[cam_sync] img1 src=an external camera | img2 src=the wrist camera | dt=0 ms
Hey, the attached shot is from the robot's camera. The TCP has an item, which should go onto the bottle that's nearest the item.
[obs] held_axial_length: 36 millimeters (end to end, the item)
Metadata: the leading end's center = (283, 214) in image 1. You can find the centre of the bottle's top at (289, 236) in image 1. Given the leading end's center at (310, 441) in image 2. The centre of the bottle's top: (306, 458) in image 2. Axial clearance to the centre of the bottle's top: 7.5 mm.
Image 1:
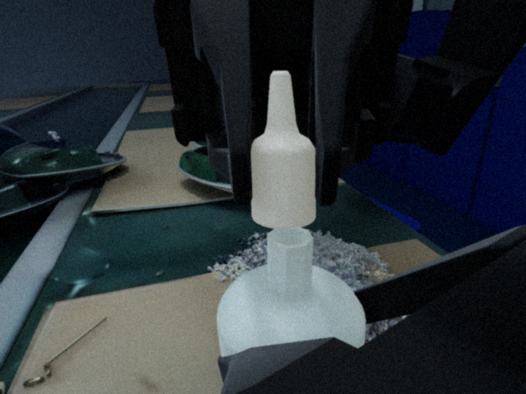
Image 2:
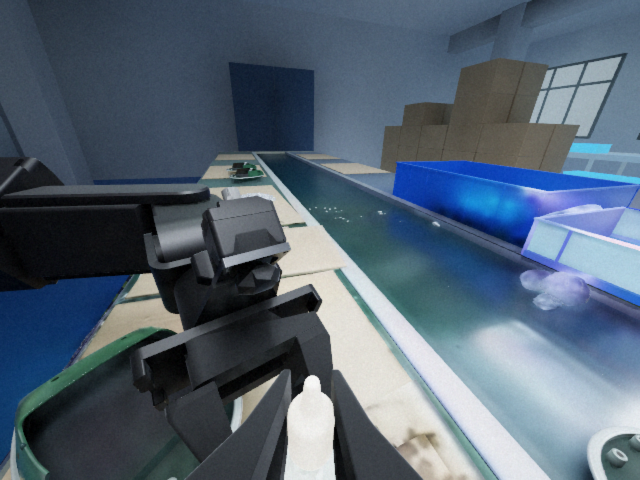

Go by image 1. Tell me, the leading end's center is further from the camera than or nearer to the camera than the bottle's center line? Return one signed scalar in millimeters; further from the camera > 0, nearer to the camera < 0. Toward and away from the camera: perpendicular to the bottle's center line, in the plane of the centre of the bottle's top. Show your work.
Image 1: leading end at (283, 214), bottle at (289, 236)
Image 2: leading end at (310, 441), bottle at (306, 458)
Let g be the gap along the axis, d the offset away from image 1's camera, and s the offset to the right in image 1
s ≈ -1.7 mm
In image 1 it looks 5.6 mm out along the axis: 0.87 g + 0.5 d = 5.6
In image 2 it looks 4.6 mm out along the axis: 0.4 g - 0.91 d + 0.07 s = 4.6
Solving: g = 7.5 mm, d = -1.9 mm
Final answer: -1.9
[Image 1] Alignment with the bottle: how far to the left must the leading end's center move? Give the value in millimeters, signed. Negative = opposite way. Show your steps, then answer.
Leading end at (283, 214), bottle at (289, 236)
Gap along the axis ≈ 7.5 mm
Pushed straight on, it lands at (283, 239)
Its miss has a component of 6.0 px to the left
Scale that way ≈ 3.59 px/mm
Offset = 6.0 / 3.59 = 1.7 mm
Final answer: -1.7
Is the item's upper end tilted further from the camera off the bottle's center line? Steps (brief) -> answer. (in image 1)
If it were straight, the item would be seen about 64° from end-on
It's seen about 66° from end-on
Its upper end leans 66 - 64 = 2° further from the camera, so its leading end points nearer to the camera
Final answer: yes
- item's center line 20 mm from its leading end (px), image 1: (283, 140)
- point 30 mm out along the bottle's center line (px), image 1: (289, 129)
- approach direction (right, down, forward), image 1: [0.03, 0.92, 0.39]
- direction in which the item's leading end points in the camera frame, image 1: [0.02, 0.93, 0.36]
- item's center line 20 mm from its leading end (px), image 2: (310, 409)
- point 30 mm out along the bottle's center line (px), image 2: (305, 409)
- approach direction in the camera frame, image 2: [-0.02, 0.91, 0.41]
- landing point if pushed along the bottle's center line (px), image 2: (310, 452)
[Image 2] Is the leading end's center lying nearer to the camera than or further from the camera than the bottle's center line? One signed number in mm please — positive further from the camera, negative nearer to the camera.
1.7
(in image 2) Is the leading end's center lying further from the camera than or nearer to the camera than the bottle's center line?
further
